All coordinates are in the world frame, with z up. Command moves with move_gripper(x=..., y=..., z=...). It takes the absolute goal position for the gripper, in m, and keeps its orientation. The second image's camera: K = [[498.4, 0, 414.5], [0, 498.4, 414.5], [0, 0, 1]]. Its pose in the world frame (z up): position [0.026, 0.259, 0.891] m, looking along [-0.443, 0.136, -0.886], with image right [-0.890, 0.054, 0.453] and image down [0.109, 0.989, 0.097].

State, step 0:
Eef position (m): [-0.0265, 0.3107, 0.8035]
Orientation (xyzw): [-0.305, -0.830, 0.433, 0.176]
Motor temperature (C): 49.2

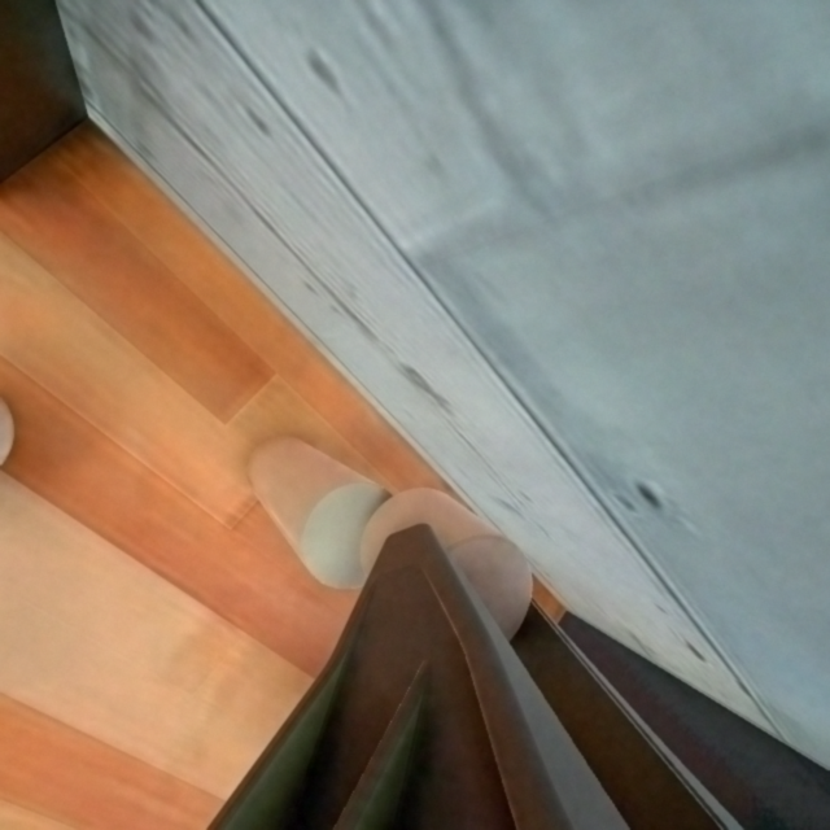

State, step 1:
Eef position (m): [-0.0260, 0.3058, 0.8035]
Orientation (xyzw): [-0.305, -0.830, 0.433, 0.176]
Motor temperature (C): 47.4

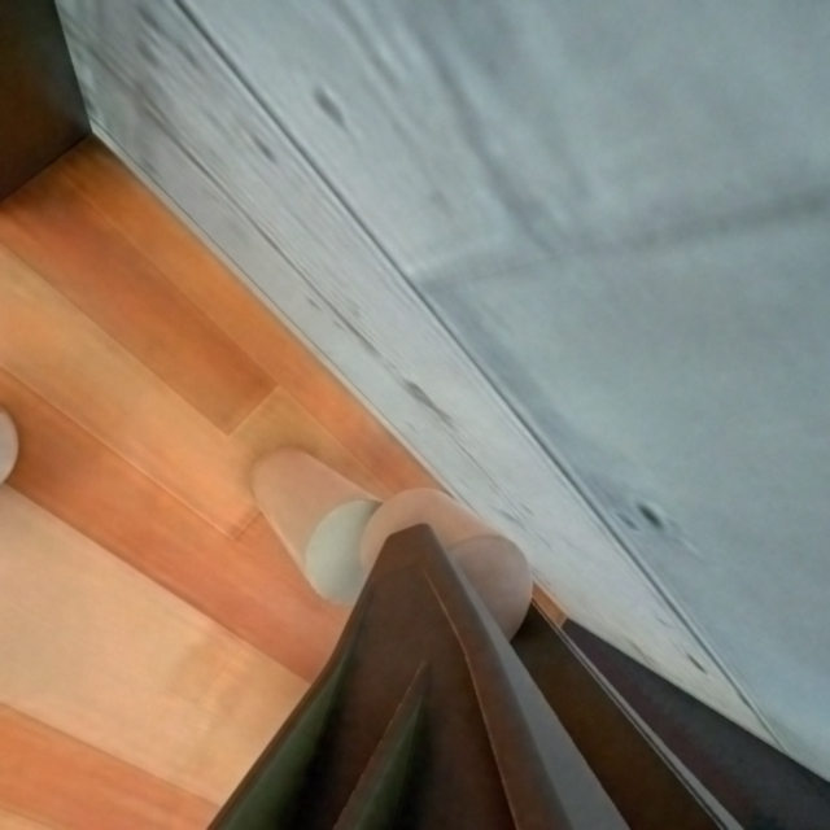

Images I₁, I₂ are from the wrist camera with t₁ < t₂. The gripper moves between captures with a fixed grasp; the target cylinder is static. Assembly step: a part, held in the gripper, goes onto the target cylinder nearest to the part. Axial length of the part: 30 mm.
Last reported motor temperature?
47.4 C
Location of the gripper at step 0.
[-0.0265, 0.3107, 0.8035]
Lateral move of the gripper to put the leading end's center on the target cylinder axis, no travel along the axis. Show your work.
Now at [-0.0260, 0.3058, 0.8035]
Move by [0.0097, 0.0057, 0.0000]
x: -0.0260 + 0.0097 = -0.0163
y: 0.3058 + 0.0057 = 0.3115
z: 0.8035 + 0.0000 = 0.8035
=> move_gripper(x=-0.0163, y=0.3115, z=0.8035)
